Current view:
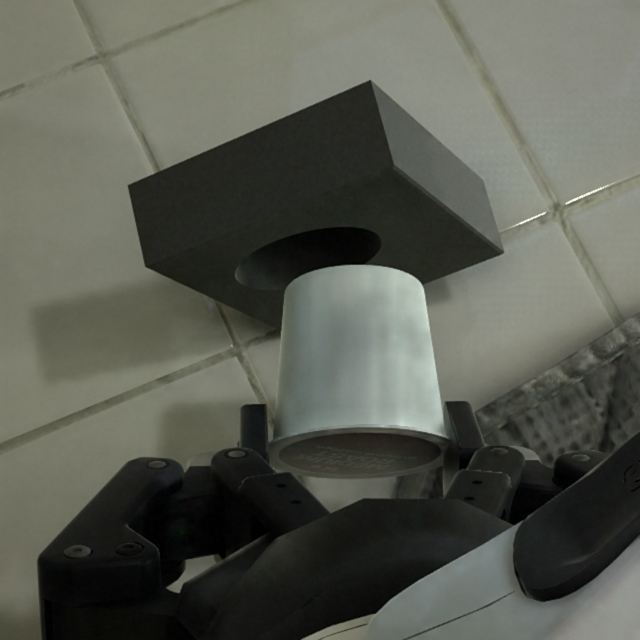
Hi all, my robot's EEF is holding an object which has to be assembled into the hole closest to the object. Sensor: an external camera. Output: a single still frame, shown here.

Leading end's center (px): (354, 288)
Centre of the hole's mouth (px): (308, 259)
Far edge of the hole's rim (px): (315, 284)
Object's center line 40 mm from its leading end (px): (358, 436)
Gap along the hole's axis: 0.0174 m
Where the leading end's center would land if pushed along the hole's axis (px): (338, 228)
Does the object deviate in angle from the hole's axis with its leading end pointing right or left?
Right
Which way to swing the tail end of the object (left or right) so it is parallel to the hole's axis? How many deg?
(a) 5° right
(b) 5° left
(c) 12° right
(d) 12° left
c
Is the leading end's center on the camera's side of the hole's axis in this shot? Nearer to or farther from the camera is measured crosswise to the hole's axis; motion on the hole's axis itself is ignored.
Yes
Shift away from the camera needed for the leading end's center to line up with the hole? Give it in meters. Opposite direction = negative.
0.0167
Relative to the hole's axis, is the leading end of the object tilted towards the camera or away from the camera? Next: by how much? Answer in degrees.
Away, 2°
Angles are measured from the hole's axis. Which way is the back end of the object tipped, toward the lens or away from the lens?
Toward the lens
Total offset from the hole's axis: 0.0194 m
